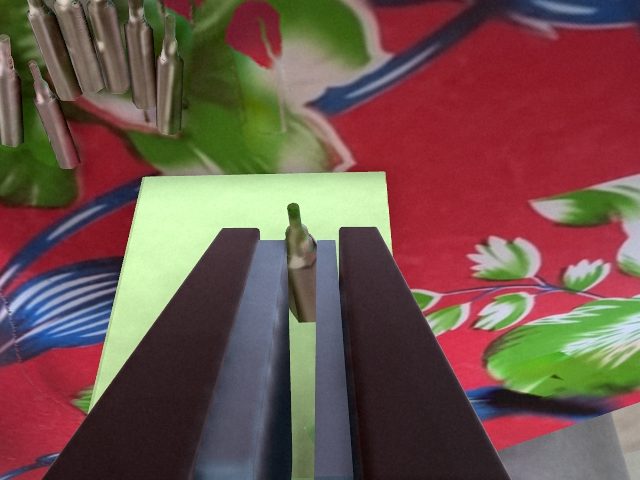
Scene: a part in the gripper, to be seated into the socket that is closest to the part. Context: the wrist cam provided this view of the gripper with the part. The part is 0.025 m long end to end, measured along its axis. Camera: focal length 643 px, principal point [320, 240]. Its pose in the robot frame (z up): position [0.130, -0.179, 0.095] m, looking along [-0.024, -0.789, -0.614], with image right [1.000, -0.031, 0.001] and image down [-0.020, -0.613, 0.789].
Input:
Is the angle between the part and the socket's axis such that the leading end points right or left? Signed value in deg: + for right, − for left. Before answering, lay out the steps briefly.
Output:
Leading end at [308, 310]
20 mm back along its center line: [296, 232]
If it were straight, that would be at [299, 209]
The difference has a component of 4.3 px left
At about 9.7 px/mm, that's 4.3 / 9.7 = 0.4 mm
Its back end leans asin(0.4 / 20) = 1° that way, so its leading end points right
Answer: +1

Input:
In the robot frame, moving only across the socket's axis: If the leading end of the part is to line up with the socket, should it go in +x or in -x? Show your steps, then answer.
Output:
Move right ≈ 1.0 mm, along [1.00, 0.00, -0.07]
Move away from the camera ≈ -4.9 mm, along [-0.07, 0.00, -1.00]
x: 1.0 × 1.0 + -4.9 × -0.07 = 1.3 mm
Answer: +x

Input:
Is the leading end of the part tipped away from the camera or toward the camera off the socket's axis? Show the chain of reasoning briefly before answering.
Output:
If it were straight, the part would be seen about 32° from end-on
It's seen about 24° from end-on
Its back end leans 32 - 24 = 8° toward the camera, so its leading end points away from the camera
Answer: Away

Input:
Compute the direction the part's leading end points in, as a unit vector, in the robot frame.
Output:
[0.01, -0.99, -0.14]

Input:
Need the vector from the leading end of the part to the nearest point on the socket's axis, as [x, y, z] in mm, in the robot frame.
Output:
[1.4, 0.0, 4.8]

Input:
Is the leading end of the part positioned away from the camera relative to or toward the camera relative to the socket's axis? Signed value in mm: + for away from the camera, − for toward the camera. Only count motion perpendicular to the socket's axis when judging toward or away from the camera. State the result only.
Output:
+4.9

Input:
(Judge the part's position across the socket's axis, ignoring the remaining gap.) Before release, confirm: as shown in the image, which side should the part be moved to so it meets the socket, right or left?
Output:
Right

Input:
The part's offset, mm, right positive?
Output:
-1.0 mm
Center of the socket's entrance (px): [324, 428]
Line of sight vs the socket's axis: 22 degrees
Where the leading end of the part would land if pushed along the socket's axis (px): [316, 399]
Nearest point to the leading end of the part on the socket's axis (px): [318, 343]
